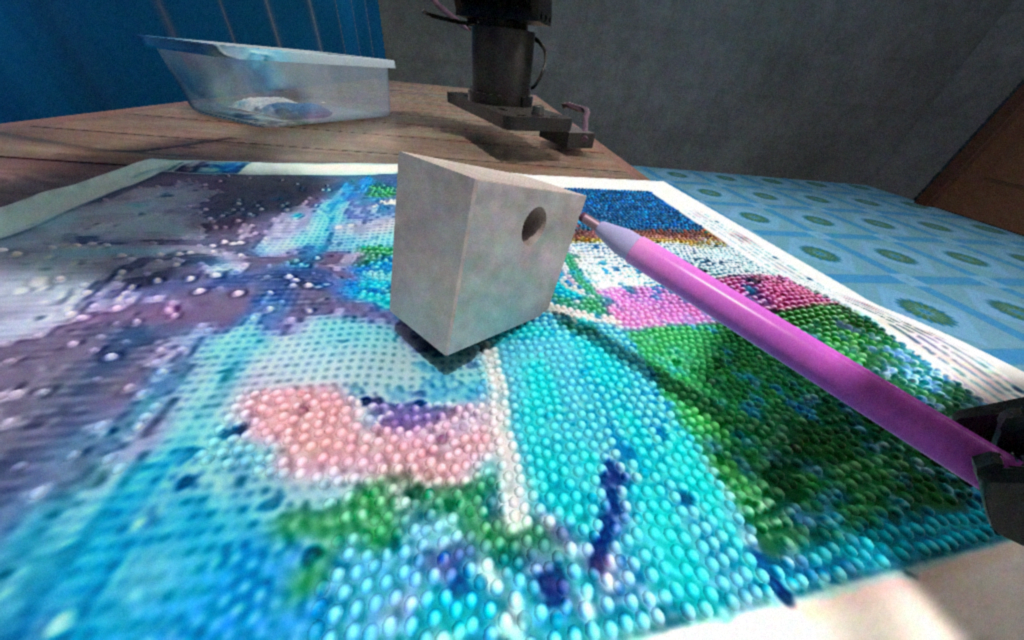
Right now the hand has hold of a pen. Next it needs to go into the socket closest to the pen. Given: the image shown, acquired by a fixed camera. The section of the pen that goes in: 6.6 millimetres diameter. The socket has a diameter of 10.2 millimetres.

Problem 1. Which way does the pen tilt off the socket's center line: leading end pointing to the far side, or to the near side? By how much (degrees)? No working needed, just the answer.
4 degrees to the near side

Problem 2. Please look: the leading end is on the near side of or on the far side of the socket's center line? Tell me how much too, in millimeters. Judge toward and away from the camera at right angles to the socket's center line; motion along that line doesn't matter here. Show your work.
Leading end at (581, 216), socket at (534, 227)
Gap along the axis ≈ 7.1 mm
Pushed straight in, it lands at (559, 208)
Its miss has a component of 16.2 px to the far side
Scale that way ≈ 1.89 px/mm
Offset = 16.2 / 1.89 = 8.6 mm
Answer: 8.6 mm to the far side

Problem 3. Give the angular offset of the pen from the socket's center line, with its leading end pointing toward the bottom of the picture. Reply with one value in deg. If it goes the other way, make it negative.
-10

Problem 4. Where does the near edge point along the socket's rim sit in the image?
(523, 223)

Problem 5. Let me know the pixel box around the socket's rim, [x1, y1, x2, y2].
[521, 207, 546, 245]

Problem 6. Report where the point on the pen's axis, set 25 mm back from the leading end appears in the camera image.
(665, 268)

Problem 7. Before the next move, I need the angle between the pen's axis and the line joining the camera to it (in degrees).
69

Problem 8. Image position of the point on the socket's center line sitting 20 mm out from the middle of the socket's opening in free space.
(602, 255)

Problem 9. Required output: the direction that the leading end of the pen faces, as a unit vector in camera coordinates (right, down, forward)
[-0.72, -0.61, 0.34]

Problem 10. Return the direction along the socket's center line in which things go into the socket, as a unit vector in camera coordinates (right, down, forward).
[-0.75, -0.47, 0.46]

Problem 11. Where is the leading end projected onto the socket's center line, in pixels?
(556, 236)
